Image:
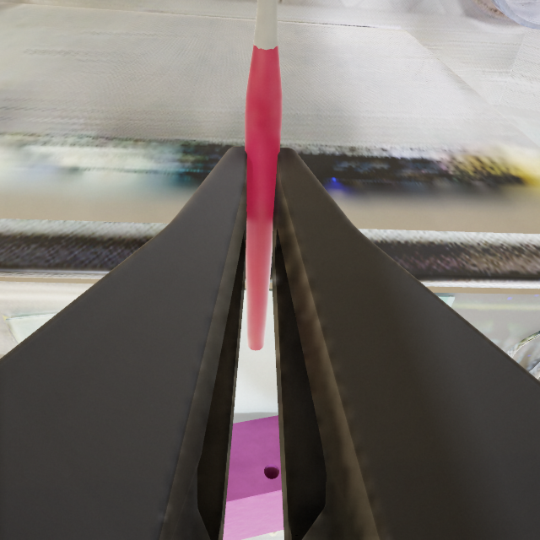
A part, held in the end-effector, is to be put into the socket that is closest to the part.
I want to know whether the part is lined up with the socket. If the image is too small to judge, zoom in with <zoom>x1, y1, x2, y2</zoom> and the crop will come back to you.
<zoom>130, 230, 390, 490</zoom>
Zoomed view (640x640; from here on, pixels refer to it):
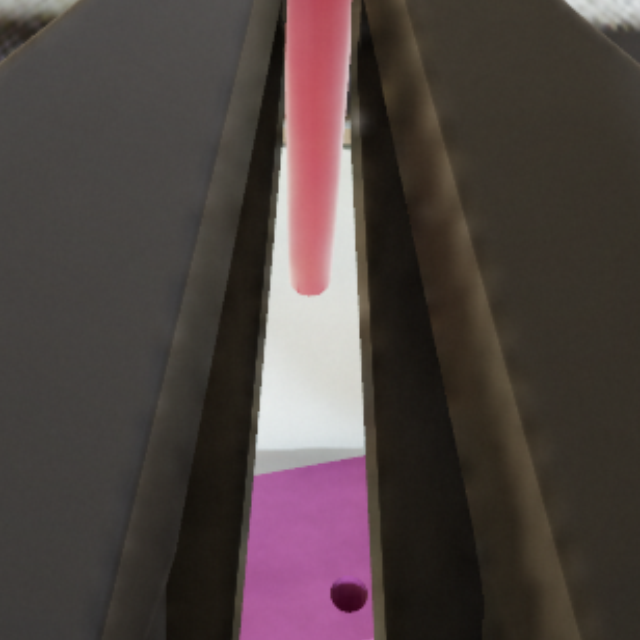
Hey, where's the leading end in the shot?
(309, 279)
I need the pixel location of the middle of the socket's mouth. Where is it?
(349, 593)
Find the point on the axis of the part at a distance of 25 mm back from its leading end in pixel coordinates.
(313, 182)
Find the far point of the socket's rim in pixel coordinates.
(350, 575)
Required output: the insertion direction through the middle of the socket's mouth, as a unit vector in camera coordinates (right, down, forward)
[-0.06, 0.77, 0.63]
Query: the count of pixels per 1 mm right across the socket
5.9
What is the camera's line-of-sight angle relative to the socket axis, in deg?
27
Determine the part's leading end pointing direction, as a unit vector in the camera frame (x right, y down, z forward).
[-0.04, 0.56, 0.83]
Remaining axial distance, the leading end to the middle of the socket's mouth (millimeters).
76.4 mm
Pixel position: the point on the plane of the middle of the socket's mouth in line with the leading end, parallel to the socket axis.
(291, 580)
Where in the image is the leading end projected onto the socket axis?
(387, 295)
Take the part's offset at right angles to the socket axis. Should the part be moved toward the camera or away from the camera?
toward the camera
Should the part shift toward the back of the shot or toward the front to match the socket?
Toward the front
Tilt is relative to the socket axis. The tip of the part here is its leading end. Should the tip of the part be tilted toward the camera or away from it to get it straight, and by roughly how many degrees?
Toward the camera, 17°
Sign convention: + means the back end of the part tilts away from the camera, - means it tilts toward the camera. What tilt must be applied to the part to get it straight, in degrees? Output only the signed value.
+17
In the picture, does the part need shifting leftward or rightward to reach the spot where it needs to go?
It needs shifting rightward.
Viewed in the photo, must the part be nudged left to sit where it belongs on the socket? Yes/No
No
